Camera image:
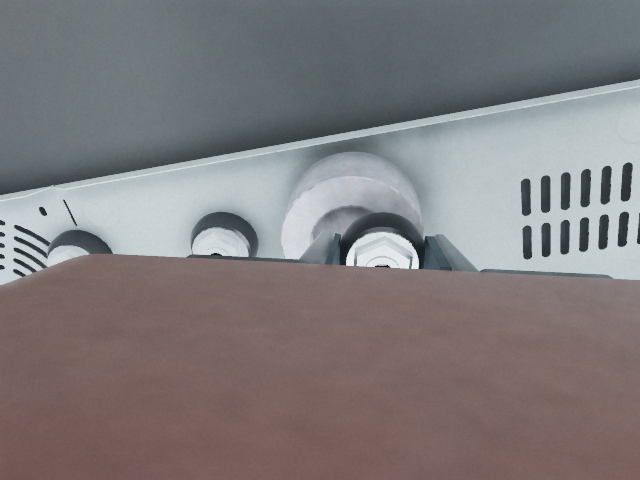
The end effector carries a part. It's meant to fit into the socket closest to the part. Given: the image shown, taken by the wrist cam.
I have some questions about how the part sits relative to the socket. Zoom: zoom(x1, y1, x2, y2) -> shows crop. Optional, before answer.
zoom(200, 100, 480, 380)
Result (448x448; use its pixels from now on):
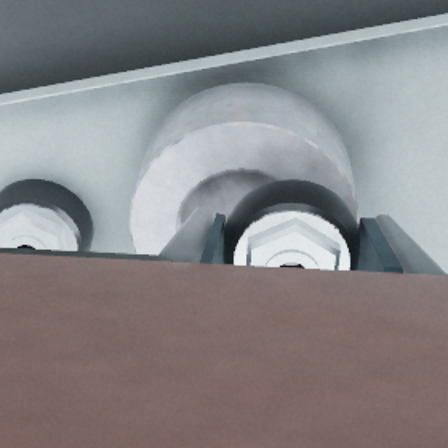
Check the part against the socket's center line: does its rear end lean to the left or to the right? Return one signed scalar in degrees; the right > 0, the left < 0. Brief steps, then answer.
Leading end at (291, 242)
10 mm back along its center line: (291, 264)
If it were straight, that would be at (292, 267)
The difference has a component of 0.8 px to the left
At about 4.87 px/mm, that's 0.8 / 4.87 = 0.2 mm
Its rear end leans asin(0.2 / 10) = 1° that way, so its leading end points to the right
Answer: -1
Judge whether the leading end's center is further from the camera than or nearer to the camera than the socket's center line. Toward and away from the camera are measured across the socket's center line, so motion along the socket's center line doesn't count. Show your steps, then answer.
Leading end at (291, 242), socket at (243, 229)
Gap along the axis ≈ 14.3 mm
Pushed straight in, it lands at (289, 210)
Its miss has a component of 19.8 px nearer to the camera
Scale that way ≈ 3.72 px/mm
Offset = 19.8 / 3.72 = 5.3 mm
Answer: Nearer
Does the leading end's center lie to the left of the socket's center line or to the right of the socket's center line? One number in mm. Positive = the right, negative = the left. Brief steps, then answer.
Leading end at (291, 242), socket at (243, 229)
Gap along the axis ≈ 14.3 mm
Pushed straight in, it lands at (289, 210)
Its miss has a component of 46.7 px to the right
Scale that way ≈ 4.29 px/mm
Offset = 46.7 / 4.29 = 10.9 mm
Answer: 10.9
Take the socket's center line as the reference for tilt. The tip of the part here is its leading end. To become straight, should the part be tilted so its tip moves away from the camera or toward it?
It should be tilted so its tip moves toward the camera.
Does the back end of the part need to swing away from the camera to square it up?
Yes
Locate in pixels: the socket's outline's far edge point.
(243, 286)
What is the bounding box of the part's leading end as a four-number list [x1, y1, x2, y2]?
[222, 179, 360, 300]
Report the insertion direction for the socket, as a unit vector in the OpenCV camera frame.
[0.08, -0.50, 0.86]
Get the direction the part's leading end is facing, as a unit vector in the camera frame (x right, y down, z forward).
[0.10, -0.45, 0.89]
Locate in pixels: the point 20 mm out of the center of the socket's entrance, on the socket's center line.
(240, 276)
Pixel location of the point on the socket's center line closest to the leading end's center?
(241, 262)
